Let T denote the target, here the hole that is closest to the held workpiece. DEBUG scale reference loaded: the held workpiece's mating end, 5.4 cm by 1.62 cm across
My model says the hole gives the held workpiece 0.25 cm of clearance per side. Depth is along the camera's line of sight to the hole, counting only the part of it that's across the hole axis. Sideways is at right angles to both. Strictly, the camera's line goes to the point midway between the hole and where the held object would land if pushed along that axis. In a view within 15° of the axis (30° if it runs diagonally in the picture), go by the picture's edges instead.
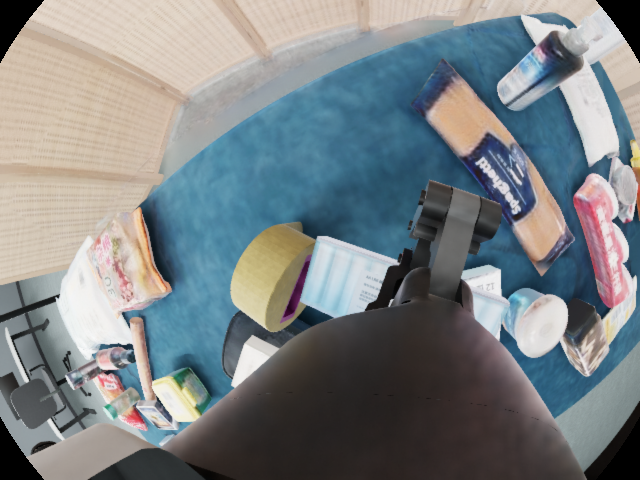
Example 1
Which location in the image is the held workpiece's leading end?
[311, 268]

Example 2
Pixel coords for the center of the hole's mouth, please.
[299, 289]

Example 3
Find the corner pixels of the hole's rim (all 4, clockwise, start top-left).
[305, 261], [316, 259], [294, 312], [282, 318]

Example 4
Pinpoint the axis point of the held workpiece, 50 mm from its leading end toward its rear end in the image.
[370, 292]

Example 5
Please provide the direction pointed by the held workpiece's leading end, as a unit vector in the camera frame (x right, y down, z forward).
[-0.85, -0.30, 0.42]

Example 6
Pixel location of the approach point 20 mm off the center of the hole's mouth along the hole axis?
[317, 299]

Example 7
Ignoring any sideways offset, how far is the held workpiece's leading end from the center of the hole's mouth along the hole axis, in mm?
13 mm

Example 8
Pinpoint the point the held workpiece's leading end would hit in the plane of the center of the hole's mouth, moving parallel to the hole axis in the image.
[298, 261]

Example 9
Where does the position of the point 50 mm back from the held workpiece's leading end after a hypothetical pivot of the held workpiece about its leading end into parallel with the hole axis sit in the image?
[368, 298]

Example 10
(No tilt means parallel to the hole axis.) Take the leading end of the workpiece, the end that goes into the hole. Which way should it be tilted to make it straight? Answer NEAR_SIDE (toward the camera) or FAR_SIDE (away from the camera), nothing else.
NEAR_SIDE

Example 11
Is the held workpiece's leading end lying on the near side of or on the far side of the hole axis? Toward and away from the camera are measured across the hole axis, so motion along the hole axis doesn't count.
near side

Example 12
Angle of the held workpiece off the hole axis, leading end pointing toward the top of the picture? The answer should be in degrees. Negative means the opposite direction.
-6

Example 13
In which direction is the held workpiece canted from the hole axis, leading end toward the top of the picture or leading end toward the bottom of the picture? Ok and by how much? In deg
down, 6°

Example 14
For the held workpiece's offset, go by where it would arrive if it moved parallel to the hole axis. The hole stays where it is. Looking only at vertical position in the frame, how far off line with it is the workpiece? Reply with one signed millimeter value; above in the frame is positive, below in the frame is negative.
+21 mm

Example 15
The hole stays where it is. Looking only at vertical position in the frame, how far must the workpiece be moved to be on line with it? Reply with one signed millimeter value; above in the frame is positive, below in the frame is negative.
-21 mm

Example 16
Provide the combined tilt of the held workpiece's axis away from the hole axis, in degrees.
7°

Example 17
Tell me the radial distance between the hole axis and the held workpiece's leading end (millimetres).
39 mm
